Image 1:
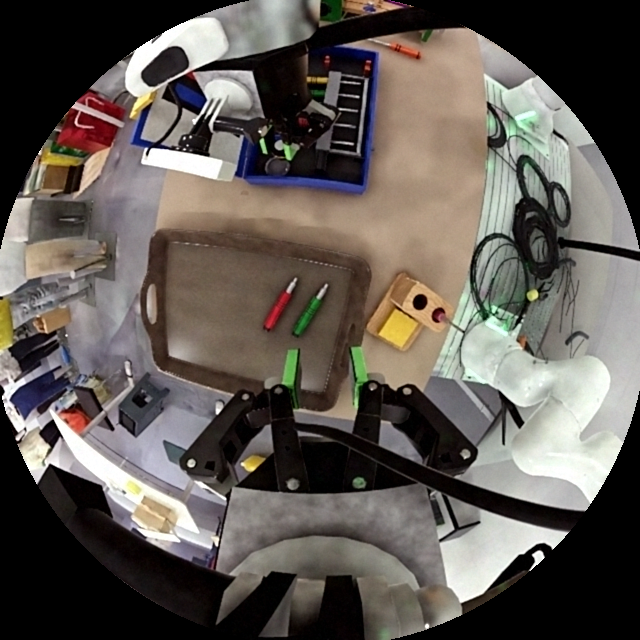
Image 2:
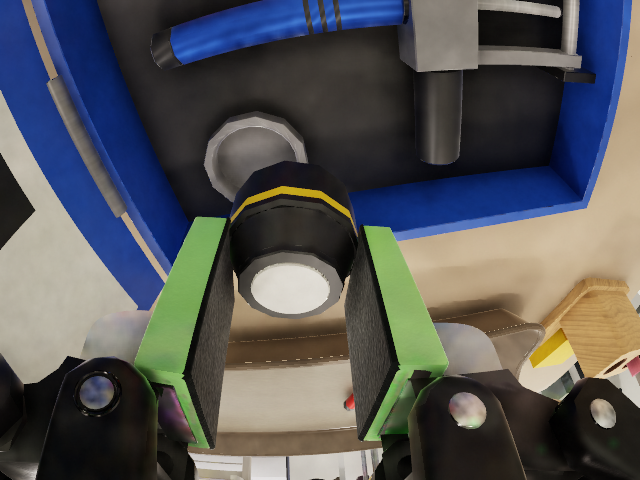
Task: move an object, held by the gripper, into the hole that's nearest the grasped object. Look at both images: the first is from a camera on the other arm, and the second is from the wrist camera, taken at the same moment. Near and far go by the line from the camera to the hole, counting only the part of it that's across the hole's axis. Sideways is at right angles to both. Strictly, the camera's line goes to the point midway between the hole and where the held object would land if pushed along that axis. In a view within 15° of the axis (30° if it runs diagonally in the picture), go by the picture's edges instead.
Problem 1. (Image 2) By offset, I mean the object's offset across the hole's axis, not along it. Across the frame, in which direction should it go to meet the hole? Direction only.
left
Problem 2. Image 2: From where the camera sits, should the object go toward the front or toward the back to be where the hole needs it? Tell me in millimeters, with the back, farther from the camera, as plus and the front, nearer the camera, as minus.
+13.3 mm
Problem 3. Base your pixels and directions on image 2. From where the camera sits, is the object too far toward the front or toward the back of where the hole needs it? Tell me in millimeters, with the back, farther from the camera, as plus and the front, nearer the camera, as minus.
-13.3 mm
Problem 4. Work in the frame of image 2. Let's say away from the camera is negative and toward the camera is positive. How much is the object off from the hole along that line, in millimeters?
+13.3 mm
